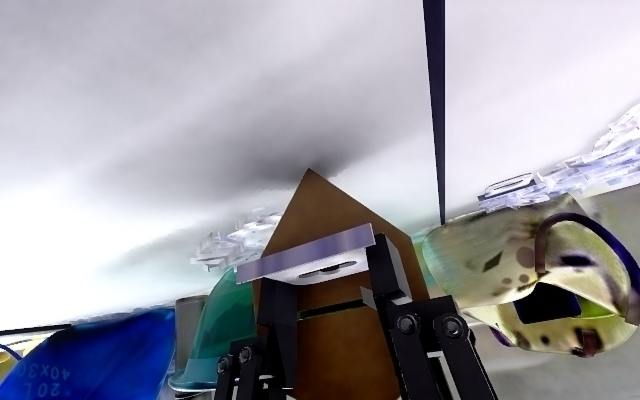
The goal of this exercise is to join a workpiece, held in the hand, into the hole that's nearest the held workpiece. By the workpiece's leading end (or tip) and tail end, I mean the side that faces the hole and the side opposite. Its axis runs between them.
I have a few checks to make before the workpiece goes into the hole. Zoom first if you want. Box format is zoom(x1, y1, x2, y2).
zoom(270, 160, 470, 360)
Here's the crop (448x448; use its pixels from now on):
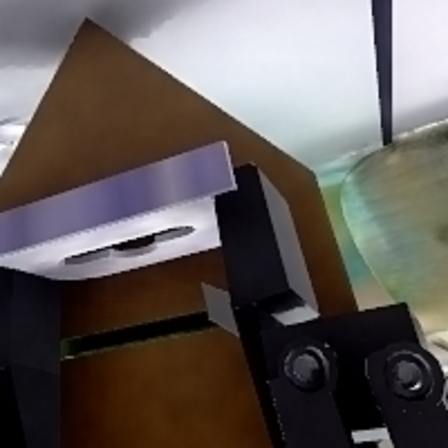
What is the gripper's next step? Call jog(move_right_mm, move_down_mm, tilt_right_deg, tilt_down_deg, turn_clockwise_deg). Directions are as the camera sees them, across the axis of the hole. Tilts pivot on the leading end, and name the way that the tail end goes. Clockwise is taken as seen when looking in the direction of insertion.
jog(-5.7, 14.0, 15, 8, -1)
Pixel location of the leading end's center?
(159, 258)
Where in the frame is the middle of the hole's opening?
(148, 332)
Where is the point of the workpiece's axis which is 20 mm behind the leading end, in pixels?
(105, 234)
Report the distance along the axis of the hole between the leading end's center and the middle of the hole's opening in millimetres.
Can't tell exactly when looking along the axis: roughly 6 to 21 mm. A side view would help.
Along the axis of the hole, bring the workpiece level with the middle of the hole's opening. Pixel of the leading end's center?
(173, 262)
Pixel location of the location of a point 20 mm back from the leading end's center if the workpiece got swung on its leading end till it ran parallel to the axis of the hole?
(136, 251)
